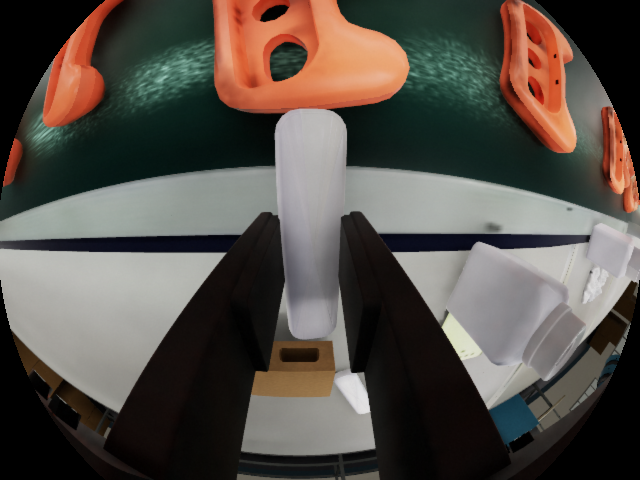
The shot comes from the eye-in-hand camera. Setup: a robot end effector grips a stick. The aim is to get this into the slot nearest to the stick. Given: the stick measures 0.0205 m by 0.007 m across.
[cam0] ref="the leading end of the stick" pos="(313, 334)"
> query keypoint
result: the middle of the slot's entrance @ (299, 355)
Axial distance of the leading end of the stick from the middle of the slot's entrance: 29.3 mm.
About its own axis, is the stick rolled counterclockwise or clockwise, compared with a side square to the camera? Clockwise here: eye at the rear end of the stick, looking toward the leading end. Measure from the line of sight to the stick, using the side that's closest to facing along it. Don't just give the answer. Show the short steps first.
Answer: Across its leading end, its midline runs from (296, 336) to (329, 332)
Square to the camera, that would run from (296, 334) to (329, 334)
So it's rolled about 8° counterclockwise
=> Counterclockwise
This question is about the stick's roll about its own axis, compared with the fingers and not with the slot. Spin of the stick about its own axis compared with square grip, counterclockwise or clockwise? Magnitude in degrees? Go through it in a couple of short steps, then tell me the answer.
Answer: Across its leading end, its midline runs from (296, 336) to (329, 332)
Square in the fingers, that would run from (296, 334) to (329, 334)
So it's rolled about 10° counterclockwise
=> Counterclockwise, 10°
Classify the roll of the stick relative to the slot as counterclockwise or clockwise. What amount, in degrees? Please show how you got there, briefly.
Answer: Across its leading end, its midline runs from (296, 336) to (329, 332)
Matched to the slot, that would run from (296, 335) to (329, 334)
So it's rolled about 7° counterclockwise
=> Counterclockwise, 7°
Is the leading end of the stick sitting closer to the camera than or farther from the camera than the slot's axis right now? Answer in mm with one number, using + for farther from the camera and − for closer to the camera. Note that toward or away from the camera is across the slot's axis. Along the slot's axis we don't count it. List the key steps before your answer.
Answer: Leading end at (313, 334), slot at (299, 355)
Gap along the axis ≈ 29.3 mm
Pushed straight in, it lands at (313, 362)
Its miss has a component of 7.6 px closer to the camera
Scale that way ≈ 1.55 px/mm
Offset = 7.6 / 1.55 = 4.9 mm
=> -4.9
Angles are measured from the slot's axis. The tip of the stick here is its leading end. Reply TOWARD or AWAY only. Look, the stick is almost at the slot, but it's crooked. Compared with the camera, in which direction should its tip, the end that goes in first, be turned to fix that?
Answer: AWAY
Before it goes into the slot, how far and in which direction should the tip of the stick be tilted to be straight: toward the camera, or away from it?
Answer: 7° away from the camera
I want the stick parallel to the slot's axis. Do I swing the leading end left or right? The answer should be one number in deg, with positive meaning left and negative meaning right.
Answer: 0
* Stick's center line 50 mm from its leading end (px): (311, 231)
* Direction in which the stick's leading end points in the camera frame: [-0.01, 0.90, 0.44]
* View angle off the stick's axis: 39°
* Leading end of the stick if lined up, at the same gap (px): (296, 326)
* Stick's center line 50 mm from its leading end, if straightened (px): (313, 241)
